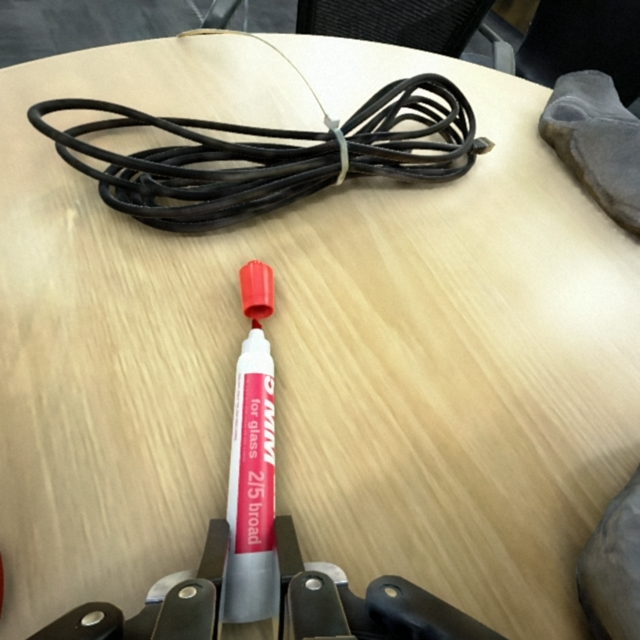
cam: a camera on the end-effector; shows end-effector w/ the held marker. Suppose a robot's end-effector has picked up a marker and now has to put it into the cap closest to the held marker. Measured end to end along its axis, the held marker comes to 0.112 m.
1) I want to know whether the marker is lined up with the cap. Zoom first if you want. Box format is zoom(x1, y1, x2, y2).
zoom(210, 290, 310, 390)
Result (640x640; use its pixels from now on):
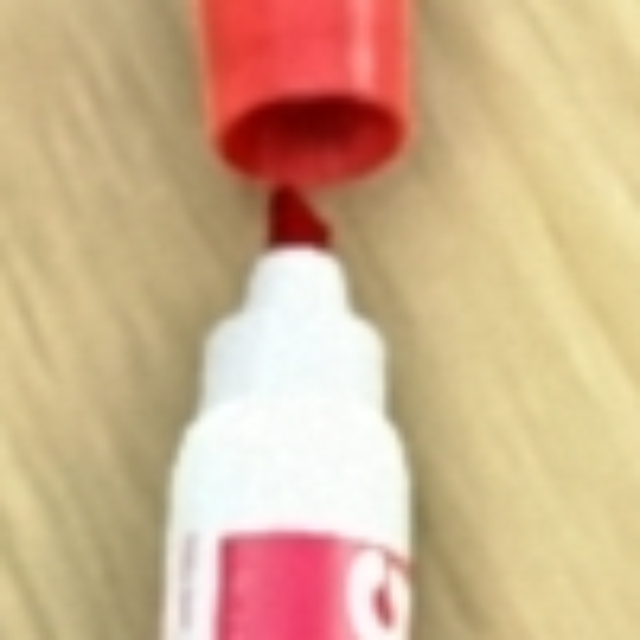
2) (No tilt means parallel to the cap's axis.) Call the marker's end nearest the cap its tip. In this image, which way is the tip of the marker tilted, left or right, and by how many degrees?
Right, 5 degrees
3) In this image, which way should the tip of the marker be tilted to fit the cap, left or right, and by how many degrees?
Left, 5 degrees
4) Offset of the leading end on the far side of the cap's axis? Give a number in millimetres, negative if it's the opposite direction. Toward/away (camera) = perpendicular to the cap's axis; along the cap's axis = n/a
2.2
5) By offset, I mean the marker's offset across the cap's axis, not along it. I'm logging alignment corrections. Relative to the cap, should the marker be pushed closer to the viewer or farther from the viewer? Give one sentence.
It should be pushed closer to the viewer.
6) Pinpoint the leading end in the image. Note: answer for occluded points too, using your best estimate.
(291, 194)
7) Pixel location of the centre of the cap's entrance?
(311, 140)
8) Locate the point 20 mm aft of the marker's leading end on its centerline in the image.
(283, 432)
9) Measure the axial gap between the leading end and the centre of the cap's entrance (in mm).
3.4
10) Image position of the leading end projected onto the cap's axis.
(313, 178)
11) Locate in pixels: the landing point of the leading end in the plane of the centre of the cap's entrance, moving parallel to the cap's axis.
(288, 156)
